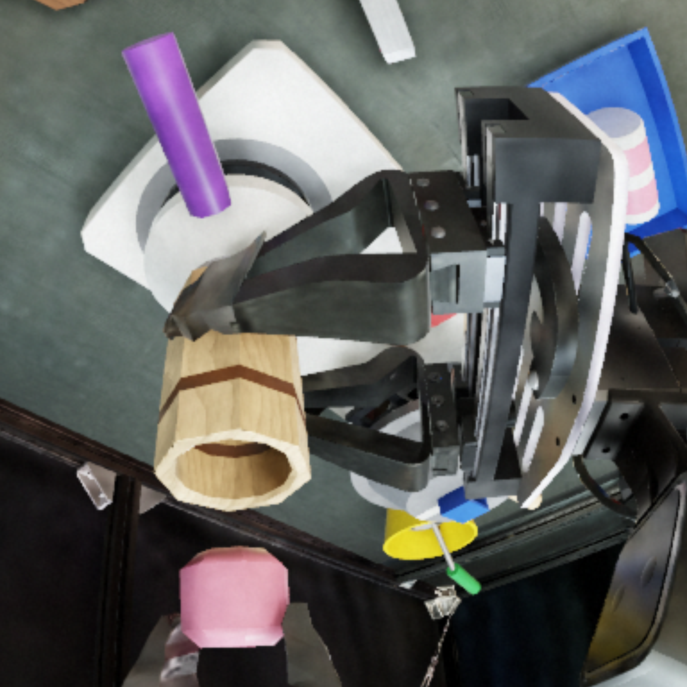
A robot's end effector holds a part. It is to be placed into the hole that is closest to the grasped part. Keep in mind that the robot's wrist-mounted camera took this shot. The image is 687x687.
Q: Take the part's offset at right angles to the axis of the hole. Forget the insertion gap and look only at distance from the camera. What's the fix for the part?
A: Move it toward the camera.
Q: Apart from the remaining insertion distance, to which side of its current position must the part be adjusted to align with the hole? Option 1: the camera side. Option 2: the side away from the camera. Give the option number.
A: 1
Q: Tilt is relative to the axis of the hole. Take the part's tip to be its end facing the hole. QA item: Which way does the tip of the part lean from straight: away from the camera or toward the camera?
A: The tip leans 11° toward the camera.
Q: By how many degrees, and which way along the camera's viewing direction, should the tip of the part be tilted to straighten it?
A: 11° away from the camera
